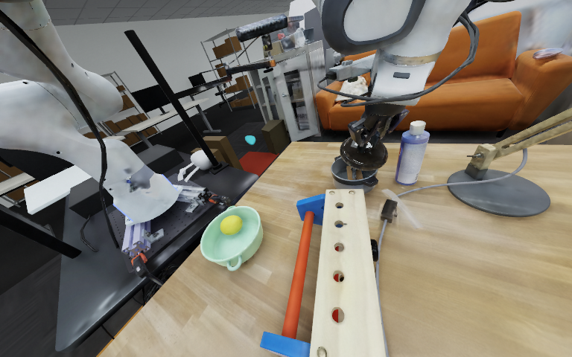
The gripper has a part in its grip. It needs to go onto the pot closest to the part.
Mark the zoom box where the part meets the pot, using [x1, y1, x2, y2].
[310, 100, 440, 230]
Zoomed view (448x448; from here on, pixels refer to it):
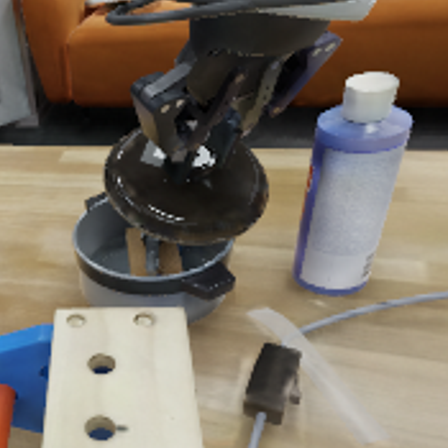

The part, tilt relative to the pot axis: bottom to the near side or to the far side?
far side

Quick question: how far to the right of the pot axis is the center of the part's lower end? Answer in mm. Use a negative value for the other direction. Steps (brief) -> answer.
Bottom at (182, 181), pot at (150, 229)
Gap along the axis ≈ 28.0 mm
Pushed straight on, it lands at (181, 210)
Its miss has a component of 31.5 px right
Scale that way ≈ 1.31 px/mm
Offset = 31.5 / 1.31 = 24.0 mm
Answer: 24.0

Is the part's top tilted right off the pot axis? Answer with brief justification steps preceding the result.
Bottom at (182, 181)
10 mm back along its center line: (186, 173)
If it were straight, that would be at (182, 170)
The difference has a component of 3.5 px right
At about 1.39 px/mm, that's 3.5 / 1.39 = 2.5 mm
Its top leans asin(2.5 / 10) = 14° that way, so its bottom points left
Answer: yes
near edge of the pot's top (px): (148, 279)
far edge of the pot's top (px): (151, 187)
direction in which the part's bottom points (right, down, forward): [0.10, 0.50, 0.86]
